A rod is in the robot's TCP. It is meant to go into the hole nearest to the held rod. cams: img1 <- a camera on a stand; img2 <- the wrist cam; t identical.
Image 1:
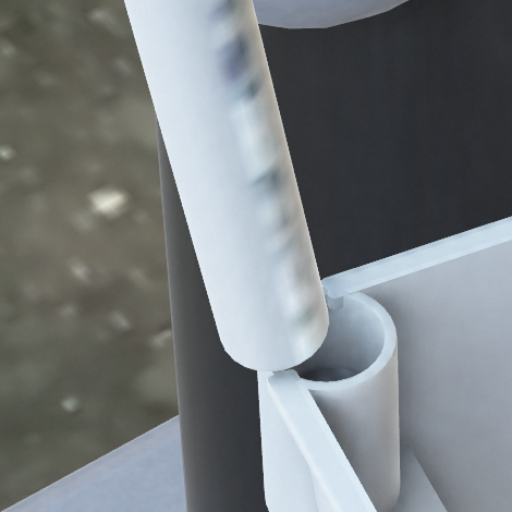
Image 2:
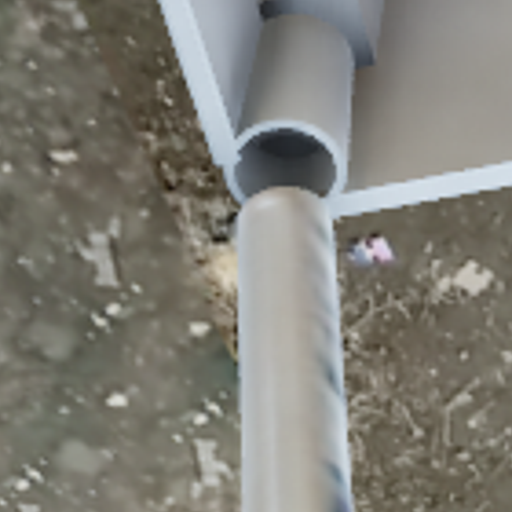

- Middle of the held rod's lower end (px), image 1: [274, 327]
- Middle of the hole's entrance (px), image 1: [326, 337]
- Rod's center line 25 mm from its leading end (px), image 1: [243, 209]
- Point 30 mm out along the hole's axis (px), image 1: [320, 175]
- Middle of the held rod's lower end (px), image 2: [284, 221]
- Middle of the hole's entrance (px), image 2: [285, 171]
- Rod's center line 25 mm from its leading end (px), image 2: [290, 343]
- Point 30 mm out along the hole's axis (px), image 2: [272, 296]
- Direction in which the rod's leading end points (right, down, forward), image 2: [0.00, -0.74, 0.68]
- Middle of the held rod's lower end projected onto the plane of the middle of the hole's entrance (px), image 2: [285, 208]
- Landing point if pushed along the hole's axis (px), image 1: [275, 344]
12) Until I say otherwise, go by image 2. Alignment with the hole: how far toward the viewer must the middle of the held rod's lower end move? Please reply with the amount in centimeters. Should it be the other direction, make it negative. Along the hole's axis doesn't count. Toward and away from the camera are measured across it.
0.66
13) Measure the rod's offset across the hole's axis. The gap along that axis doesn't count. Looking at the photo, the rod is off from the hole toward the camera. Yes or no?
No
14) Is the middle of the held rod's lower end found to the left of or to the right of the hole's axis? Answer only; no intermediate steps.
Right
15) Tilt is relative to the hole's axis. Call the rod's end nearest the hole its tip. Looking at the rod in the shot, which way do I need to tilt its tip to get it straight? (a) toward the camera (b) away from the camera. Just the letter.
b
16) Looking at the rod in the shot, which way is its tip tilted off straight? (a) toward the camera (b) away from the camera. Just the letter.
a
